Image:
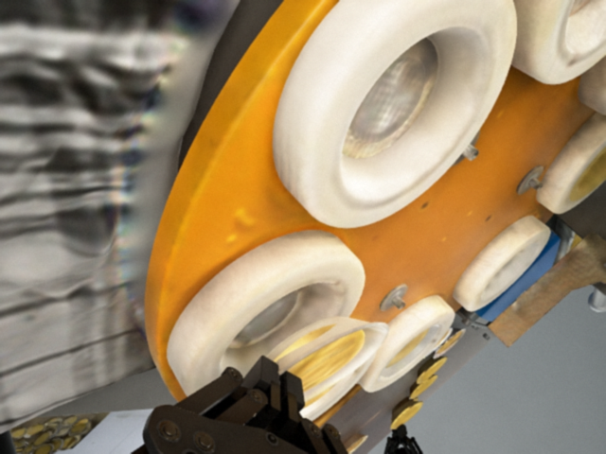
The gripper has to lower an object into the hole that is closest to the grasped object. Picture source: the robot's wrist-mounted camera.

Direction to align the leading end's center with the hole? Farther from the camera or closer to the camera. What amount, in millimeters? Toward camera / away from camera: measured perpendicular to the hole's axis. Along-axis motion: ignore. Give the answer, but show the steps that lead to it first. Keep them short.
Leading end at [303, 346], hole at [283, 334]
Gap along the axis ≈ 12.6 mm
Pushed straight in, it lands at [288, 326]
Its miss has a component of 4.0 px closer to the camera
Scale that way ≈ 0.8 px/mm
Offset = 4.0 / 0.8 = 5.0 mm
Answer: Farther, 5.0 mm
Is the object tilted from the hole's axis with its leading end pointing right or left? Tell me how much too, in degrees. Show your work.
Leading end at [303, 346]
10 mm back along its center line: [314, 364]
If it were straight, that would be at [316, 363]
The difference has a component of 2.4 px left
At about 2.23 px/mm, that's 2.4 / 2.23 = 1.1 mm
Its rear end leans asin(1.1 / 10) = 6° that way, so its leading end points right
Answer: Right, 6°
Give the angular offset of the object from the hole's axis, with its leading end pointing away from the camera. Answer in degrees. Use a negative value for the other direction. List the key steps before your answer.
If it were straight, the object would be seen about 70° from end-on
It's seen about 73° from end-on
Its rear end leans 73 - 70 = 3° farther from the camera, so its leading end points closer to the camera
Answer: -3
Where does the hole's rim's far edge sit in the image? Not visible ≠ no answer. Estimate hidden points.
[298, 354]
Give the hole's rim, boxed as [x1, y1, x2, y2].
[219, 283, 340, 383]
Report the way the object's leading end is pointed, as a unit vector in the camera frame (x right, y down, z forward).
[-0.49, -0.73, 0.48]
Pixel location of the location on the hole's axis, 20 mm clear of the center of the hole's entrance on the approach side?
[307, 367]
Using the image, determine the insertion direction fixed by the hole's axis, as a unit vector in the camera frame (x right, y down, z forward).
[-0.57, -0.64, 0.51]
